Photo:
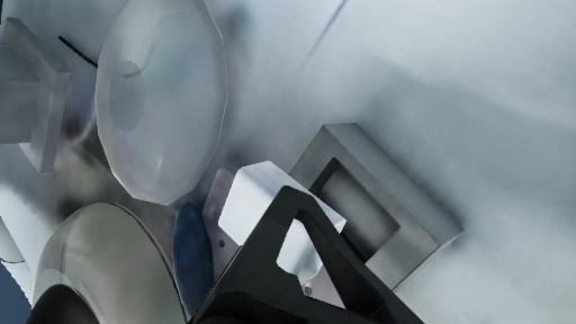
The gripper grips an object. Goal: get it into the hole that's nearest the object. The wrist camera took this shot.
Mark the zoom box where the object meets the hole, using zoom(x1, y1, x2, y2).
zoom(220, 74, 470, 324)
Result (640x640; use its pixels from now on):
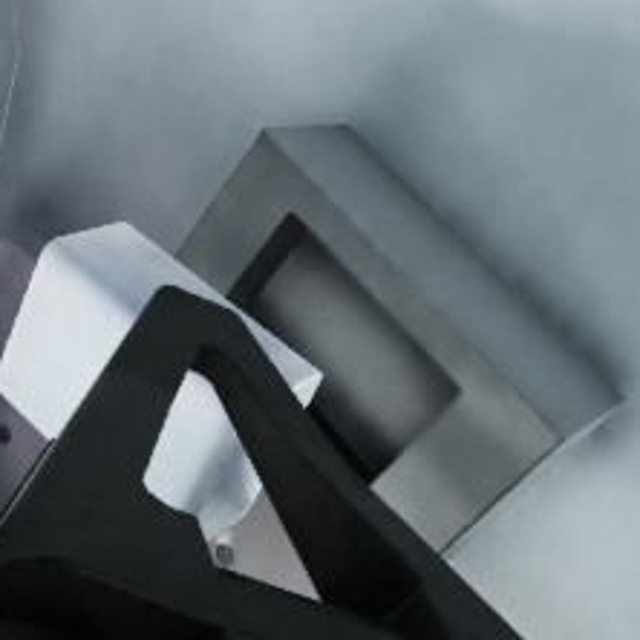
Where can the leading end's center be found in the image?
(187,363)
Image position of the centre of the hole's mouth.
(320,356)
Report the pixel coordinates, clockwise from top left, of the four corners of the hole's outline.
(291,207), (463,390), (349,507), (200,328)
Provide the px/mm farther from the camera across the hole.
4.4
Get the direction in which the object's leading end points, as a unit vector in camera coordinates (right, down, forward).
[0.60, -0.17, 0.78]
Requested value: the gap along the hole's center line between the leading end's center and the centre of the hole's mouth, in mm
26 mm
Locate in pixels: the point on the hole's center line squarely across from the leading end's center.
(239,384)
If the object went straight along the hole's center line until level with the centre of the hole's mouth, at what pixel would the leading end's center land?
(270,338)
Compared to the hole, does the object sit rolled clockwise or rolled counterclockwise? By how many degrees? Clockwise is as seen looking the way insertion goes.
Counterclockwise, 10 deg
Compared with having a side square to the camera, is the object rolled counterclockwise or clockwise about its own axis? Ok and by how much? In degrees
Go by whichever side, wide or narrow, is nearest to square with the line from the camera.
Counterclockwise, 32 deg
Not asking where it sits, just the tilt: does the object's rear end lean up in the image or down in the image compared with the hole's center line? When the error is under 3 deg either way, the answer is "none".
Down
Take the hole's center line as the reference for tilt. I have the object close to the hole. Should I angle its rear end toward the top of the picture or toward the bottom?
Top
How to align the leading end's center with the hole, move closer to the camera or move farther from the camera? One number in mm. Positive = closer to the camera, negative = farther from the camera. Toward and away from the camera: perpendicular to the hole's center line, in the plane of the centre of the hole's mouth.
+10
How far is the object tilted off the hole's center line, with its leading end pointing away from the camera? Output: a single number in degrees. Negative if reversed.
+1
